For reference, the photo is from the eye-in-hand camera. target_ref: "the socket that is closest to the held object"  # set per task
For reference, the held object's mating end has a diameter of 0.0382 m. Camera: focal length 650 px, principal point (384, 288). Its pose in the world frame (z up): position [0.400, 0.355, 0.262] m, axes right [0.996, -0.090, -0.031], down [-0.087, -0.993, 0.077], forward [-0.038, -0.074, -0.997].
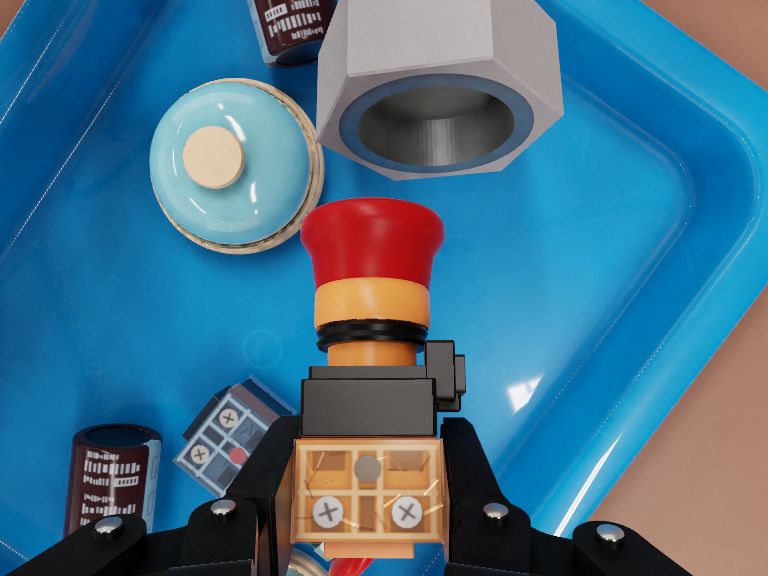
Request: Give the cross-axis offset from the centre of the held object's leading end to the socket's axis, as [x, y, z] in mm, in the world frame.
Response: [17.3, -0.8, 1.2]

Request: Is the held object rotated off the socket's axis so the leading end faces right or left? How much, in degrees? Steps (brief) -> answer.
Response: Leading end at (372, 218)
50 mm back along its center line: (372, 408)
If it were straight, that would be at (372, 408)
The difference has a component of 0.9 px left
At about 4.04 px/mm, that's 0.9 / 4.04 = 0.2 mm
Its rear end leans asin(0.2 / 50) = 0° that way
Final answer: 0°

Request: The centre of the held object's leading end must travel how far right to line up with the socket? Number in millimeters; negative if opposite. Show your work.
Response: Leading end at (372, 218), socket at (435, 130)
Gap along the axis ≈ 25.2 mm
Pushed straight in, it lands at (372, 134)
Its miss has a component of 62.6 px left
Scale that way ≈ 3.62 px/mm
Offset = 62.6 / 3.62 = 17.3 mm
Final answer: +17.3

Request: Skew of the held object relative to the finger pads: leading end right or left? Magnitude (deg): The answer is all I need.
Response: 1° left

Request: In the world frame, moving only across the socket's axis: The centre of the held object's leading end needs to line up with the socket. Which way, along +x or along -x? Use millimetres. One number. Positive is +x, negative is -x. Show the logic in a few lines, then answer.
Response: Move right ≈ 17.3 mm, along [1.00, -0.07, 0.00]
Move to the far side ≈ -1.2 mm, along [-0.02, -0.35, -0.94]
x: 17.3 × 1.0 + -1.2 × -0.02 = 17.3 mm
Final answer: +17.3

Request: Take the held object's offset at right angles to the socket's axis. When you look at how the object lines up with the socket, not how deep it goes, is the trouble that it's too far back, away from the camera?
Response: Yes

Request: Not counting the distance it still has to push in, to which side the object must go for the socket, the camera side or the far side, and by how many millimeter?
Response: To the camera side, 1.2 mm.

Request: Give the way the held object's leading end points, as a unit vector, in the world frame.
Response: [0.07, 0.94, -0.33]

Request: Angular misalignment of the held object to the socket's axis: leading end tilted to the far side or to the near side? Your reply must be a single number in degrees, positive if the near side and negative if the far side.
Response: +1

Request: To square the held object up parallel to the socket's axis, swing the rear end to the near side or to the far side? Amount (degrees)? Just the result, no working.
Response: 1° to the near side
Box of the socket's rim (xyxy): [357, 85, 514, 165]
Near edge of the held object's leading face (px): (368, 191)
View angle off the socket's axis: 61°
